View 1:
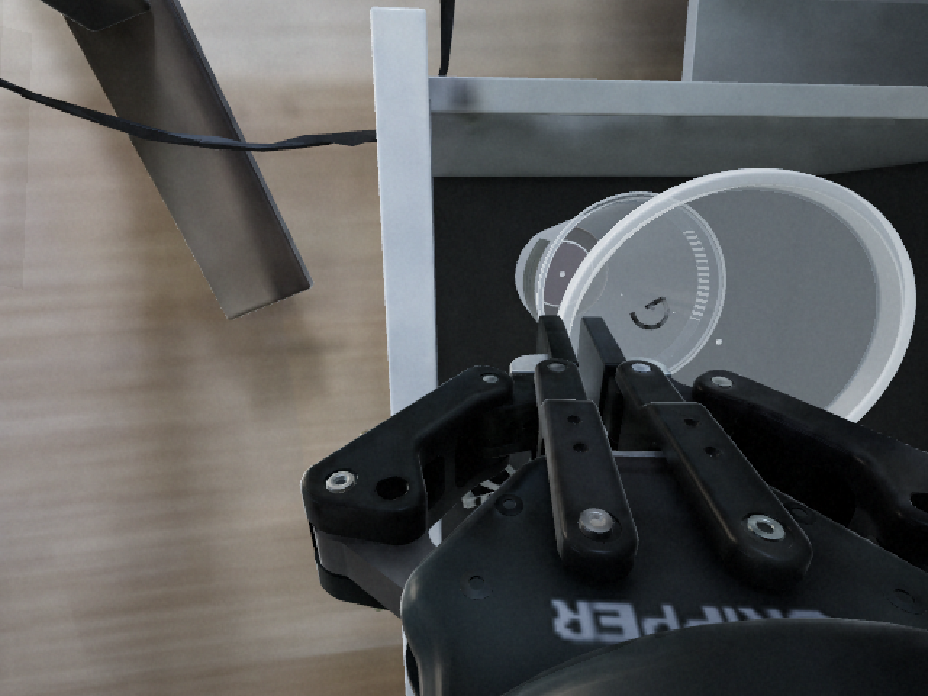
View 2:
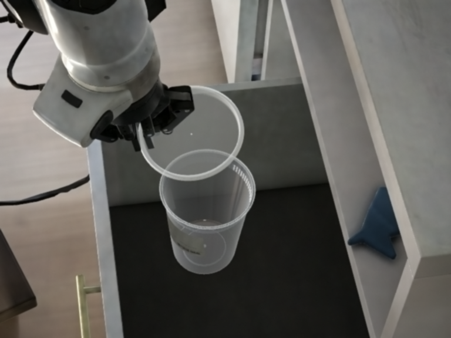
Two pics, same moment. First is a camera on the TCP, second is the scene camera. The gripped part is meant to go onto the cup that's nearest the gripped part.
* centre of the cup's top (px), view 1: [633, 295]
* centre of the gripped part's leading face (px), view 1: [718, 340]
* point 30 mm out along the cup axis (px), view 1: [659, 302]
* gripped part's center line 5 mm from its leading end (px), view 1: [724, 346]
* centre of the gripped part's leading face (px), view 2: [191, 134]
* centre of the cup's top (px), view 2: [207, 187]
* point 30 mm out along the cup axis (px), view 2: [208, 173]
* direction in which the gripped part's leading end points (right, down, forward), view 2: [0.08, 0.42, 0.91]
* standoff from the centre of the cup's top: 112.1 mm
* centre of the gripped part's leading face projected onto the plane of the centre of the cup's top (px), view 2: [190, 190]
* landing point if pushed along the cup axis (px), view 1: [598, 298]

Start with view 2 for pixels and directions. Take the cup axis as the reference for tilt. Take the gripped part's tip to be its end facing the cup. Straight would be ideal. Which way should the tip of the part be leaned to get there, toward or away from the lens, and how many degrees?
Toward the lens, 11°

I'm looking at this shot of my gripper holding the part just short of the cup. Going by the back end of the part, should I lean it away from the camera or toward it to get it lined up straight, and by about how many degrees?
Away from the camera, 11°

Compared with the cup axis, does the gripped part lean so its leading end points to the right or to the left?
right

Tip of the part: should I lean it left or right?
Left.

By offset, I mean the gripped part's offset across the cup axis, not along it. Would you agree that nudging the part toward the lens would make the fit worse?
Yes

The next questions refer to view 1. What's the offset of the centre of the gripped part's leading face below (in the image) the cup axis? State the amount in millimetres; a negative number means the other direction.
+7.7

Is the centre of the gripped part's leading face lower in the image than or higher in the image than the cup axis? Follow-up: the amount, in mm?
7.7 mm lower

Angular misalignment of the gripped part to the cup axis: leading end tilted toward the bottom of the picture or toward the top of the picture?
up
